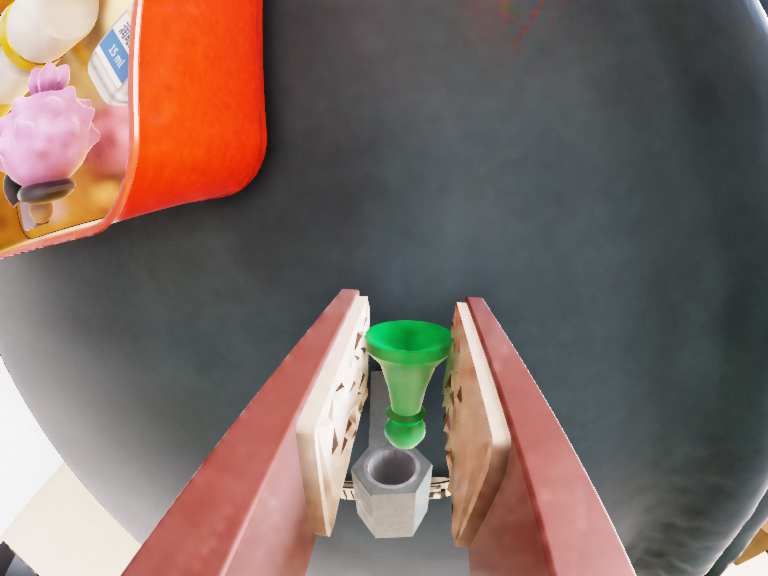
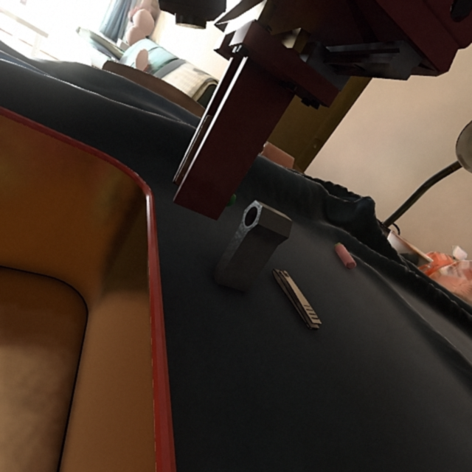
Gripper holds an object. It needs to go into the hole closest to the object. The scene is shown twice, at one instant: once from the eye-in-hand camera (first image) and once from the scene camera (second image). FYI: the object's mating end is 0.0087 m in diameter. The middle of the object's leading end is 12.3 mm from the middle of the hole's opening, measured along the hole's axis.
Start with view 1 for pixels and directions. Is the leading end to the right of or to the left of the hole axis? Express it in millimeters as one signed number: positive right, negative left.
2.9
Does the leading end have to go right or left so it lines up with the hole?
left
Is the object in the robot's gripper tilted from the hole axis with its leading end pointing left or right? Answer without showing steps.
left
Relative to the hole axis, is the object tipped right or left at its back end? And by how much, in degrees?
2 degrees right
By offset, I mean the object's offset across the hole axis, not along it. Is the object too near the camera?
Yes
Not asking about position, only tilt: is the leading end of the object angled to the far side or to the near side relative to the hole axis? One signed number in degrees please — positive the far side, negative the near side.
-7
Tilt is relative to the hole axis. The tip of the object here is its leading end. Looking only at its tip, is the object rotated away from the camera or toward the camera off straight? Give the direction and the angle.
Toward the camera, 7°
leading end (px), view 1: [404, 443]
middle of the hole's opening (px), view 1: [391, 466]
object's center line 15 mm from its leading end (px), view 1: [407, 386]
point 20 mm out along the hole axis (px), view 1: [390, 409]
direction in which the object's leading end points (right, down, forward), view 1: [-0.01, 0.97, 0.23]
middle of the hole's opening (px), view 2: [250, 216]
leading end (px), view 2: [234, 201]
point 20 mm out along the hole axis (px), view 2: [221, 202]
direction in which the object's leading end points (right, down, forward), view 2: [0.88, 0.24, 0.41]
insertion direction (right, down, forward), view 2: [0.81, 0.33, 0.47]
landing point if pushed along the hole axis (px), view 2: [252, 209]
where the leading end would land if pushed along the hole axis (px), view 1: [403, 476]
